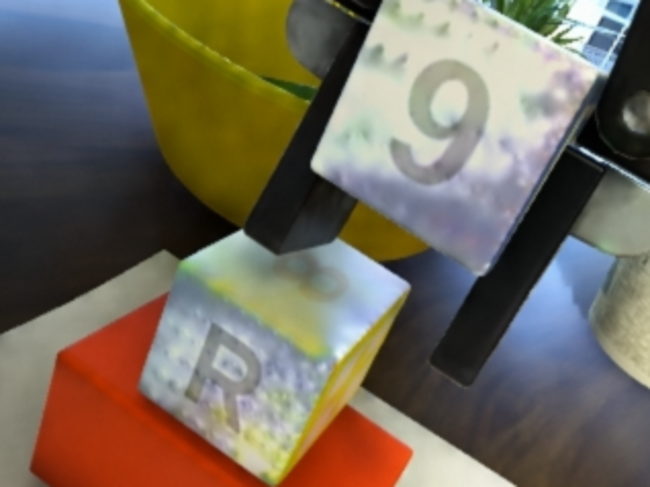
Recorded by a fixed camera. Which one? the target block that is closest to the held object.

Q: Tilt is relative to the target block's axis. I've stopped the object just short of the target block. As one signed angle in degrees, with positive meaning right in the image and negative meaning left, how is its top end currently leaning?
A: 2°
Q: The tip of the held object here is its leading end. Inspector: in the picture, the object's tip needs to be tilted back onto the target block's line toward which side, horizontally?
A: Right
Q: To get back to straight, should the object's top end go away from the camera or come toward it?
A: Toward
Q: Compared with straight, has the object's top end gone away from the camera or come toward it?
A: Away
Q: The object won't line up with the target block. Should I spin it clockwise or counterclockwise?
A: Spin it 3° counterclockwise.
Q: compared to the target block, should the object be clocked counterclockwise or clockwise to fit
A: counterclockwise
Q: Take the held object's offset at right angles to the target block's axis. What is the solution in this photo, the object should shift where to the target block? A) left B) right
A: A
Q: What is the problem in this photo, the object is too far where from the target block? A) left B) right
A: B
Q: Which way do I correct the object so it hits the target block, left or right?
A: left
